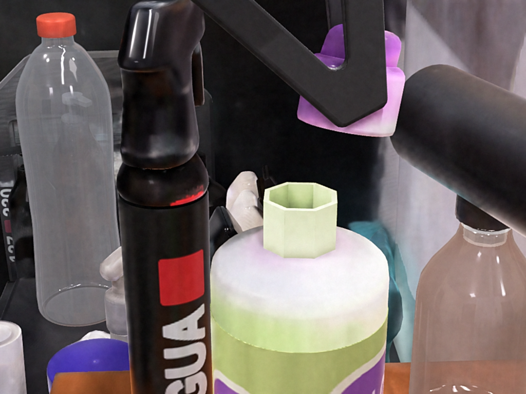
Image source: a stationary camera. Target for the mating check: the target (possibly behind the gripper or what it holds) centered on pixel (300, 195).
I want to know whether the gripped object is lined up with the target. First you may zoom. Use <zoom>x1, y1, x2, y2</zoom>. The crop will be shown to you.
<zoom>230, 40, 490, 300</zoom>
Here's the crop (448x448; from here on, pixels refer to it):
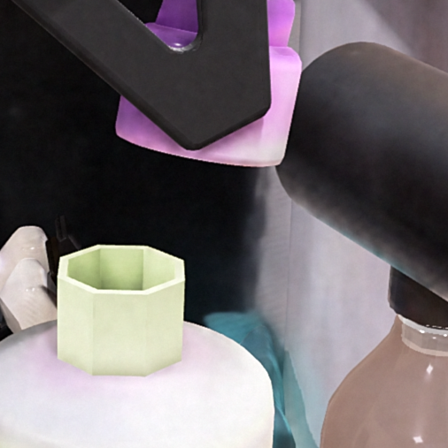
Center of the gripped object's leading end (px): (197, 149)
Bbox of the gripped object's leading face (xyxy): [113, 131, 281, 168]
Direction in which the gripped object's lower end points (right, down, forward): [-0.17, 0.96, 0.21]
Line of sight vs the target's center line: 67°
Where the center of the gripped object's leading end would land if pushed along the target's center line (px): (193, 266)
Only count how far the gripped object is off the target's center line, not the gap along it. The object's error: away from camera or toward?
Away from the camera.
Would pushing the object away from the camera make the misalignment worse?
Yes
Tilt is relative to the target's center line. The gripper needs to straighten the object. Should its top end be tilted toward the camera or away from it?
toward
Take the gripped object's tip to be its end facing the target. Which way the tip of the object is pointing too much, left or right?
It points too much to the left.
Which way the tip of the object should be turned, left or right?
It should be turned to the right.
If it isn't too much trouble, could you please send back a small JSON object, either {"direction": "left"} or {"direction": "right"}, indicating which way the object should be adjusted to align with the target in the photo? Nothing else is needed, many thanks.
{"direction": "left"}
